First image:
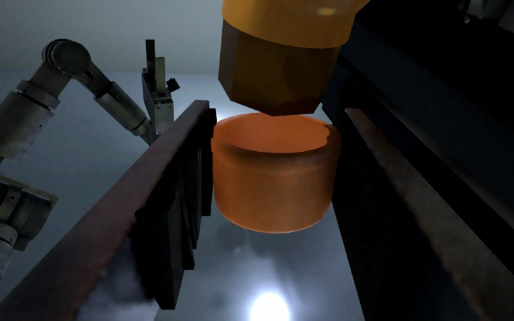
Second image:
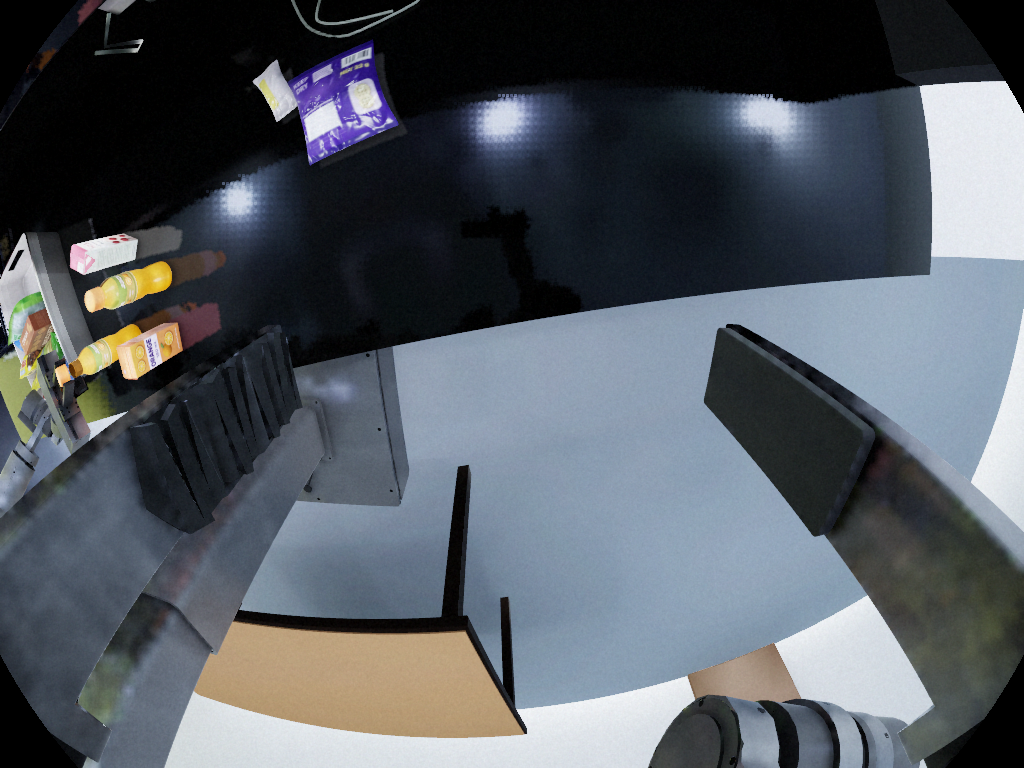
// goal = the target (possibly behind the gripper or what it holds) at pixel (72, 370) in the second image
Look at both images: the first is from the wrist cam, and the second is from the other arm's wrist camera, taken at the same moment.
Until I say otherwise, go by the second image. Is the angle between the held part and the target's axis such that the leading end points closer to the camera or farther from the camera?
Closer

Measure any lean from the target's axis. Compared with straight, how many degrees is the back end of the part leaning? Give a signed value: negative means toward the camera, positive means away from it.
+17.3°

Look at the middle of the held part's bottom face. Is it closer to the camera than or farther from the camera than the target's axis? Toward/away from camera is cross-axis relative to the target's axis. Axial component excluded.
Farther

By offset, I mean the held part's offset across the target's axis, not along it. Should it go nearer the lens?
Yes

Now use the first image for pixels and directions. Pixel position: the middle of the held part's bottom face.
(275, 130)

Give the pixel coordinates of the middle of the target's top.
(272, 88)

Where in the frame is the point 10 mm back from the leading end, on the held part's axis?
(273, 168)

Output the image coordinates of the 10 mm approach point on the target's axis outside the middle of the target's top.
(264, 122)

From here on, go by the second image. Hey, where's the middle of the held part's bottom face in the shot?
(67, 373)

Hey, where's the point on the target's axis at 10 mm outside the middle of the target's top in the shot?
(67, 373)

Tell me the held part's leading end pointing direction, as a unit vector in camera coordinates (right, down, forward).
[0.26, -0.38, 0.89]

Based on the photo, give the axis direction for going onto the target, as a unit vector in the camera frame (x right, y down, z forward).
[-0.04, -0.41, 0.91]

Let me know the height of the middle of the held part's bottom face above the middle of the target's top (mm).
7

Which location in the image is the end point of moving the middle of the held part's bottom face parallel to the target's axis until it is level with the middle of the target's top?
(70, 371)

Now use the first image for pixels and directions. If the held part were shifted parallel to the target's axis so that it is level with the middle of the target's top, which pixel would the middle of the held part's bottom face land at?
(281, 105)

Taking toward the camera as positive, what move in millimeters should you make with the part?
-7 mm

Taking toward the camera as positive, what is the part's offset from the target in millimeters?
7 mm
